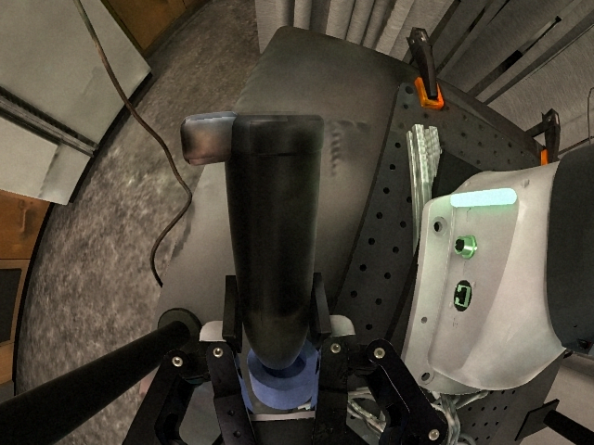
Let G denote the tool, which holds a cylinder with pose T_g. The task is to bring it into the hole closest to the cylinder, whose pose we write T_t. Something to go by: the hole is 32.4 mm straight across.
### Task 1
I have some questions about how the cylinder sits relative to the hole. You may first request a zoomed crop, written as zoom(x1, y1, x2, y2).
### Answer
zoom(180, 200, 380, 400)
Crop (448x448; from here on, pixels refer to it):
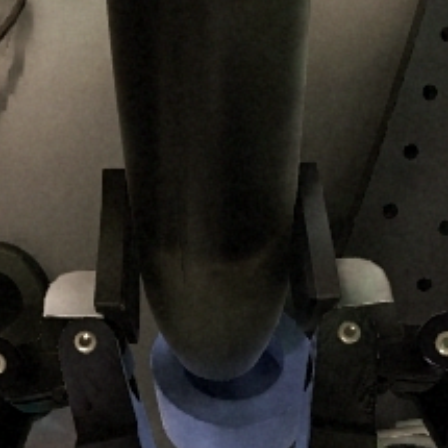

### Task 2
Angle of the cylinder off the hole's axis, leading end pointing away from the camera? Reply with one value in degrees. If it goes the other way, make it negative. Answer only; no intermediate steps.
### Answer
-1

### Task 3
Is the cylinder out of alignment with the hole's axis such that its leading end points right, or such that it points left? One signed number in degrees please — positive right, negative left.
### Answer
0

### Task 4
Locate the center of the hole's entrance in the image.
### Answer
(232, 357)

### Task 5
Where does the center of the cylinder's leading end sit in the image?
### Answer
(218, 349)

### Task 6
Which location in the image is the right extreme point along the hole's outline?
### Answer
(284, 355)

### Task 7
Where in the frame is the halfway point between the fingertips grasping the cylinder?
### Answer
(212, 183)

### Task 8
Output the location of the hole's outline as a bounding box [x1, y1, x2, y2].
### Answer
[180, 317, 284, 400]

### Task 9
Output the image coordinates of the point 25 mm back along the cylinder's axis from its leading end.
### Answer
(216, 299)

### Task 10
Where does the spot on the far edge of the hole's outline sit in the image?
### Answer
(231, 317)

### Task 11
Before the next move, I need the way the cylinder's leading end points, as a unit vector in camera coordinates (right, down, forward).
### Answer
[-0.03, 0.89, 0.45]

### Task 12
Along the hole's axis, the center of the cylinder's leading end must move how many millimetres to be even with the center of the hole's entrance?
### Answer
5.4 mm

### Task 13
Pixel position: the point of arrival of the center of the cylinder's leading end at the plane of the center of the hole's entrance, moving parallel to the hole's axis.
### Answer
(219, 358)

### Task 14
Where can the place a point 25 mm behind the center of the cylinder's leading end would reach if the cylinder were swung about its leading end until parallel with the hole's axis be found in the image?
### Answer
(217, 300)
